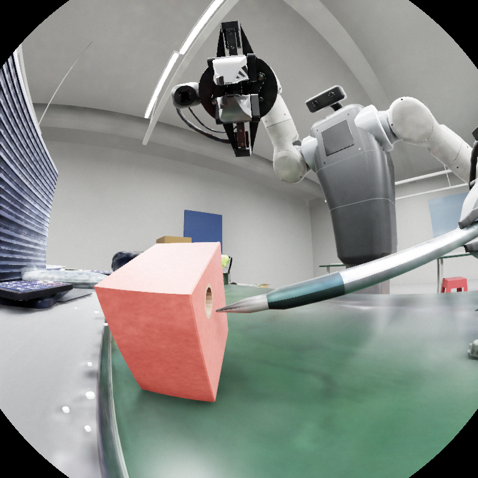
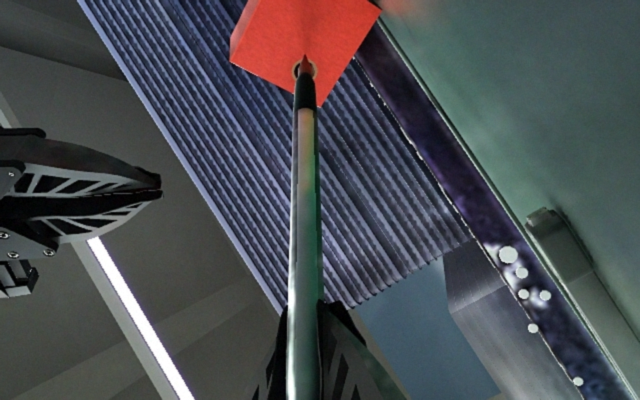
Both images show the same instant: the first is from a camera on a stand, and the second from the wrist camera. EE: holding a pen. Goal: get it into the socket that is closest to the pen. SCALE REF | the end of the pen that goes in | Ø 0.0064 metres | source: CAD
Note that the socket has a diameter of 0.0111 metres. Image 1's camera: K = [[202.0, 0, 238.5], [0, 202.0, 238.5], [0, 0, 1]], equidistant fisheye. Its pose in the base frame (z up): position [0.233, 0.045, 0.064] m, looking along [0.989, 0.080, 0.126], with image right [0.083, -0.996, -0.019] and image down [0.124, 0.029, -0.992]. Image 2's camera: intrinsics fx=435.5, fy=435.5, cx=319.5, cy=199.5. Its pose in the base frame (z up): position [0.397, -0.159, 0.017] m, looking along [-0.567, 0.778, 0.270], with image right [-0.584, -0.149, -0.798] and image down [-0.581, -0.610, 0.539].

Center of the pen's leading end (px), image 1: [215, 311]
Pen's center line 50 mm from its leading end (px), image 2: [305, 112]
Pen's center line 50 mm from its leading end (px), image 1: [330, 286]
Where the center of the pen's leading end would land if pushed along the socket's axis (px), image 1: [213, 310]
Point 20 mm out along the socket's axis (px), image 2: [309, 87]
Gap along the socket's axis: 1 mm
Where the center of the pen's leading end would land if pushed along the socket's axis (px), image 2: [304, 54]
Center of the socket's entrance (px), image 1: [209, 301]

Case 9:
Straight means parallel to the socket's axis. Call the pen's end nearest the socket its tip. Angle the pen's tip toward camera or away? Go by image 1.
toward

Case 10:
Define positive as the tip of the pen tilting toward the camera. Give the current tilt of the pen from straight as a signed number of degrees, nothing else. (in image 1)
-5
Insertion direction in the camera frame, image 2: [-0.15, -0.61, 0.78]

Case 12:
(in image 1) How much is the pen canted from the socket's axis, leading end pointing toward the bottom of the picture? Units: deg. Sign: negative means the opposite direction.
10

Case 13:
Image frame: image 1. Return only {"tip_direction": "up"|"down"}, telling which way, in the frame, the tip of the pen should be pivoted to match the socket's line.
{"tip_direction": "up"}

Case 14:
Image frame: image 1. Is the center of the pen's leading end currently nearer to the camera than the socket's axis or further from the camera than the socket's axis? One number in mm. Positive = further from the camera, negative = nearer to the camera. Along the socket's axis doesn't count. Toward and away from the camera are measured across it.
8
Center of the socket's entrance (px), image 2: [304, 71]
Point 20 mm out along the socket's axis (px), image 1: [260, 301]
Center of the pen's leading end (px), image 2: [305, 55]
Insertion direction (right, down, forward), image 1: [-1.00, 0.03, 0.08]
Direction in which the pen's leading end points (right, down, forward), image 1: [-0.97, 0.22, 0.11]

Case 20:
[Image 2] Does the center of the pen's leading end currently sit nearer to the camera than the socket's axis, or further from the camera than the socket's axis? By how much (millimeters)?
Nearer, 9 mm

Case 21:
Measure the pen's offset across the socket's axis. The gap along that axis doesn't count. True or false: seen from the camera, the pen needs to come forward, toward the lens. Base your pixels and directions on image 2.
False
